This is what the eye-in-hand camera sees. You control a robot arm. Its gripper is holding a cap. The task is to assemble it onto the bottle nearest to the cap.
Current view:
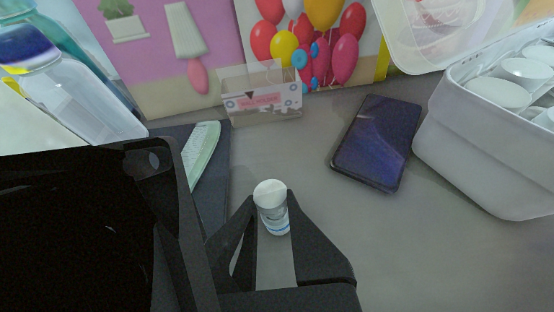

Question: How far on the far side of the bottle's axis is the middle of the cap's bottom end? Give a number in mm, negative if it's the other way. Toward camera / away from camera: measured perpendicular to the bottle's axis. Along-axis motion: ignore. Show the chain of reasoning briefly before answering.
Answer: Lower end at (272,201), bottle at (274,208)
Gap along the axis ≈ 16.5 mm
Pushed straight on, it lands at (274,208)
Its miss has a component of 0.2 px to the far side
Scale that way ≈ 1.11 px/mm
Offset = 0.2 / 1.11 = 0.2 mm
Answer: +0.2

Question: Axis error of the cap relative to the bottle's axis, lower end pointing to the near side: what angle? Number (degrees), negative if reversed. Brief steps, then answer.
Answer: If it were straight, the cap would be seen about 23° from end-on
It's seen about 32° from end-on
Its upper end leans 32 - 23 = 9° to the far side, so its lower end points to the near side
Answer: +9
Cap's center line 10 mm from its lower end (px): (270,194)
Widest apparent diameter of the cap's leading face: 34 px
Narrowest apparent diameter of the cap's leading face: 30 px
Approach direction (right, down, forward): [0.11, 0.58, 0.81]
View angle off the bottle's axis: 21°
